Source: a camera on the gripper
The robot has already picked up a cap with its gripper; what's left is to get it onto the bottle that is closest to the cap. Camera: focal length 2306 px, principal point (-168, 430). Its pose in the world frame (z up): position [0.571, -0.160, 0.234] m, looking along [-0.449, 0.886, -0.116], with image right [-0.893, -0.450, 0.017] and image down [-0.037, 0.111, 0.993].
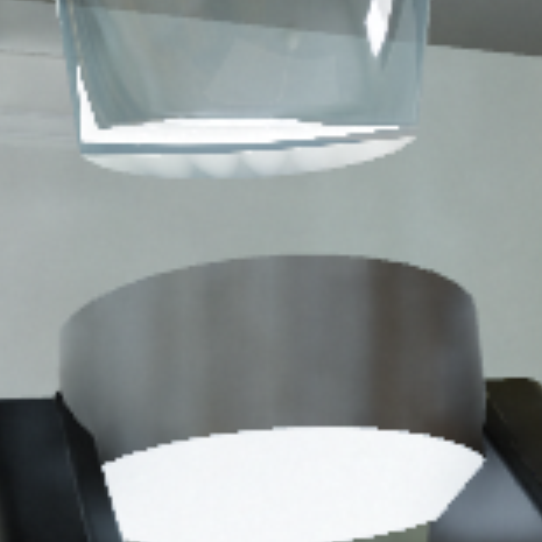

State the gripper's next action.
Tilt the cap's back end 11 deg away from the camera, pivoting on its leading end. Move the cap 0.6 mm left and 5.3 mm away from the camera. Then guide it straight on.
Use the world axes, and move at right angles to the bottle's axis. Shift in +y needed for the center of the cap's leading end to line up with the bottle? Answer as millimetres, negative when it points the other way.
4.6
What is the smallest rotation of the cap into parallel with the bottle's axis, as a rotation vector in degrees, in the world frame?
[-10, -5, 0]
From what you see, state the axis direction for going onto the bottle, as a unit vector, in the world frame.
[0.00, 0.00, -1.00]
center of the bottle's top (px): (247, 141)
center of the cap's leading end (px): (263, 333)
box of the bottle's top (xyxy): [77, 97, 420, 179]
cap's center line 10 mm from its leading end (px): (273, 466)
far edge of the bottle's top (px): (249, 178)
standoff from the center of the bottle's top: 15.3 mm
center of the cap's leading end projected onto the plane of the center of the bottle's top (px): (255, 124)
